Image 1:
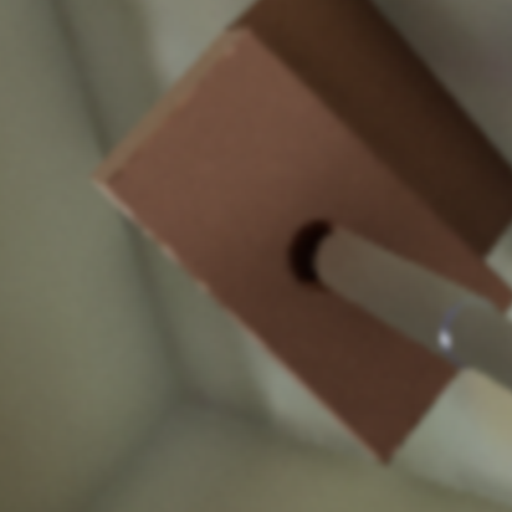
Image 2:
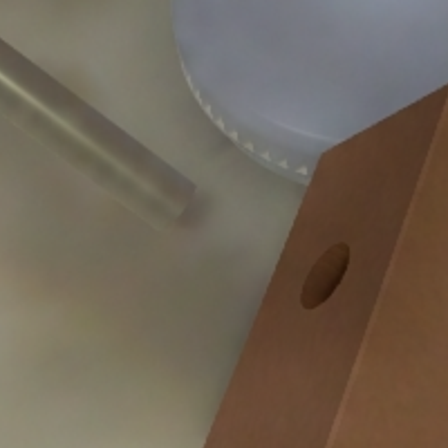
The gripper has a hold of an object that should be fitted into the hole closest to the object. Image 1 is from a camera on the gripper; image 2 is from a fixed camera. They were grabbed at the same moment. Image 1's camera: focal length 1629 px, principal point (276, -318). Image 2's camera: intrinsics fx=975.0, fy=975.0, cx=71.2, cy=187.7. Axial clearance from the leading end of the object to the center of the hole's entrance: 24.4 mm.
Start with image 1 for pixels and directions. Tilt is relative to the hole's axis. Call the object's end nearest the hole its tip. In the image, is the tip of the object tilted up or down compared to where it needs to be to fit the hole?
up
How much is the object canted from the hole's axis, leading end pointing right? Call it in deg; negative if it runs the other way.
-4
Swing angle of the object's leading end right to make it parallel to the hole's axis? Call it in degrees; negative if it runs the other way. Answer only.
4
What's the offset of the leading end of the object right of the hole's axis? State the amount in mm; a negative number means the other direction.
-2.8
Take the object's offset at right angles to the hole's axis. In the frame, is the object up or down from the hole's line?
It's up from the line in the frame.
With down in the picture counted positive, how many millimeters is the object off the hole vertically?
-1.8 mm
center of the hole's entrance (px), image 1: (321, 255)
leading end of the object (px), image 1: (341, 260)
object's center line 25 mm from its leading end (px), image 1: (400, 293)
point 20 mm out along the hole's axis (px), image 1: (352, 269)
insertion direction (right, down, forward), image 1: [-0.21, 0.23, 0.95]
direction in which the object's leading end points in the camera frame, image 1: [-0.28, 0.16, 0.95]
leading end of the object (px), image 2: (177, 207)
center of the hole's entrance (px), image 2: (324, 275)
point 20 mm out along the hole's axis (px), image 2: (210, 205)
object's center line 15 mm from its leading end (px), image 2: (91, 143)
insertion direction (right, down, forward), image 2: [0.85, 0.51, 0.15]
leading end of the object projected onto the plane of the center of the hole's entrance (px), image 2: (319, 294)
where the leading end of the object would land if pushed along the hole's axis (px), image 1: (304, 244)
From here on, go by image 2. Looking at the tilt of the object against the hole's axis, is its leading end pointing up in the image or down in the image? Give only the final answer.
down
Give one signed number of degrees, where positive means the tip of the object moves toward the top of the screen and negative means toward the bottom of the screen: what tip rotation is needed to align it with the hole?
5
